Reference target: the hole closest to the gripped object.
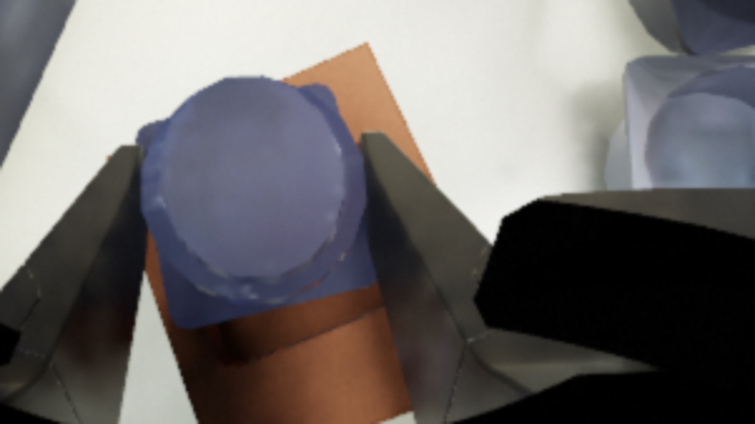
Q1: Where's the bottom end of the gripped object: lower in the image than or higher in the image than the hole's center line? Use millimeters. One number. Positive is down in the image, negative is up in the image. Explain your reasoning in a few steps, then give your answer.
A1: Leading end at (255, 202), hole at (279, 234)
Gap along the axis ≈ 6.0 mm
Pushed straight in, it lands at (259, 205)
Its miss has a component of 28.6 px up in the image
Scale that way ≈ 4.72 px/mm
Offset = 28.6 / 4.72 = 6.1 mm
Final answer: -6.1

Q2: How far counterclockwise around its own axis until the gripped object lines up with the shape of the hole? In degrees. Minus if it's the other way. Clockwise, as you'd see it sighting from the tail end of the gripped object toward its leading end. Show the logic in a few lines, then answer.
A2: Across its leading end, its midline runs from (153, 227) to (356, 178)
Matched to the hole, that would run from (157, 241) to (351, 164)
So it's rolled about 8° clockwise
Final answer: +8

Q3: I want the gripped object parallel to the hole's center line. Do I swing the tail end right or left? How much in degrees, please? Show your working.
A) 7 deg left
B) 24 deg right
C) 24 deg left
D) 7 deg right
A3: Leading end at (255, 202)
20 mm back along its center line: (252, 183)
If it were straight, that would be at (237, 190)
The difference has a component of 14.3 px right
At about 5.56 px/mm, that's 14.3 / 5.56 = 2.6 mm
Its tail end leans asin(2.6 / 20) = 7° that way, so its leading end points left
Final answer: A

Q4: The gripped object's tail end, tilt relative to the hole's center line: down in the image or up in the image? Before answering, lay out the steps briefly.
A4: Leading end at (255, 202)
20 mm back along its center line: (252, 183)
If it were straight, that would be at (237, 190)
The difference has a component of 6.6 px up in the image
At about 5.6 px/mm, that's 6.6 / 5.6 = 1.2 mm
Its tail end leans asin(1.2 / 20) = 3° that way, so its leading end points down in the image
Final answer: Up

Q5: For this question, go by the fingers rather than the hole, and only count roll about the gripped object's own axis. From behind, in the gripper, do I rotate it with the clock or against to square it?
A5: with

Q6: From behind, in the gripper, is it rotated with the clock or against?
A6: against
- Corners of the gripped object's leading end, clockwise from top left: (133, 129), (329, 82), (386, 282), (174, 333)
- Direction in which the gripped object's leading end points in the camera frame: [0.06, 0.26, 0.96]
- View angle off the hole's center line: 8 deg
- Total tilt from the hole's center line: 8 deg
